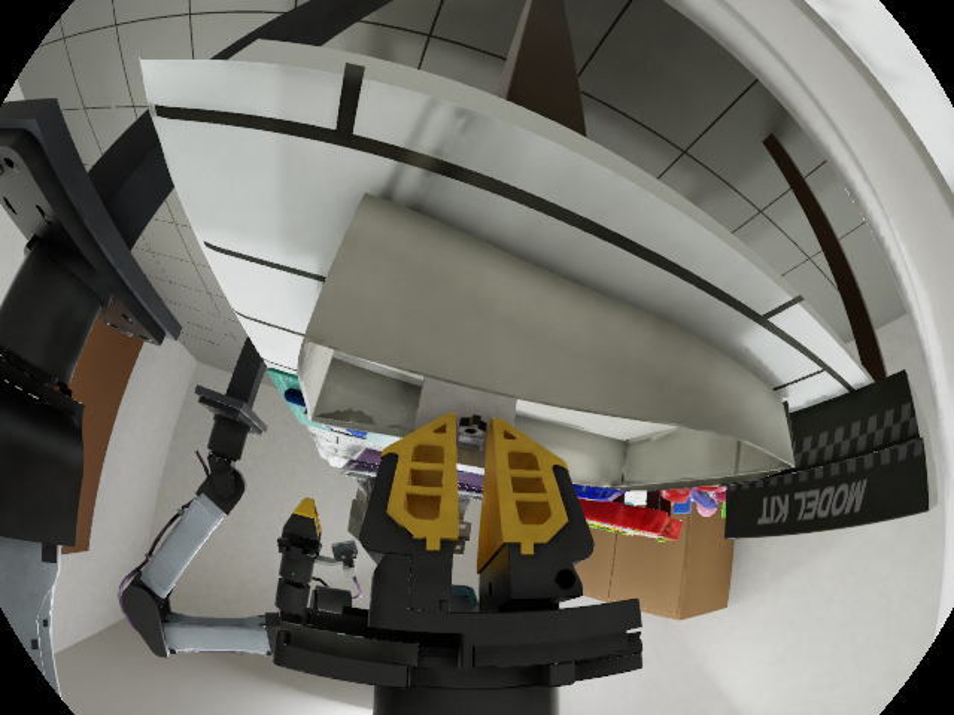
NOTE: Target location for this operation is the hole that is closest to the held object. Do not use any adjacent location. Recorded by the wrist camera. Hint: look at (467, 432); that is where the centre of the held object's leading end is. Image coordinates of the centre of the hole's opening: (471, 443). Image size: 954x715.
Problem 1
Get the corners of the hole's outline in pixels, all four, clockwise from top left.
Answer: (459, 435), (485, 440), (483, 451), (457, 446)

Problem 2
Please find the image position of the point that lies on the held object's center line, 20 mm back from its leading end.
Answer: (474, 422)

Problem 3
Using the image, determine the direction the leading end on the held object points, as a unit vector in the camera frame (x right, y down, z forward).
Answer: [-0.18, 0.40, 0.90]

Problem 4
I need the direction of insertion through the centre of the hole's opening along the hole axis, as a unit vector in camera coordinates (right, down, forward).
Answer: [-0.17, 0.39, 0.90]

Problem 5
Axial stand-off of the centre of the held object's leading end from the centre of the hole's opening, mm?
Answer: Hard to tell when looking along the axis: roughly 0 to 14 mm. A look from the side would settle it.

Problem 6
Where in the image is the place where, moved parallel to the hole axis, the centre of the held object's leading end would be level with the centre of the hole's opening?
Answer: (464, 436)

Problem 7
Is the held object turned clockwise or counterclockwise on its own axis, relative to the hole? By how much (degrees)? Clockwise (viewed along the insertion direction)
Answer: Clockwise, 1°

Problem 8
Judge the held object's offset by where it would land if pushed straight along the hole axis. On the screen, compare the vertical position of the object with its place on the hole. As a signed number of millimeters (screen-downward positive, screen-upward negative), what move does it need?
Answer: +3.2 mm

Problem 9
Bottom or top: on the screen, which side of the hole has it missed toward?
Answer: top

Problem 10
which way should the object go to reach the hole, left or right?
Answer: right

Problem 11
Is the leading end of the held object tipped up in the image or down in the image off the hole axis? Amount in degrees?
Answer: Down, 1°

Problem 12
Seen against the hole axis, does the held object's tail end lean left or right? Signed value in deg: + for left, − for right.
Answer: 0
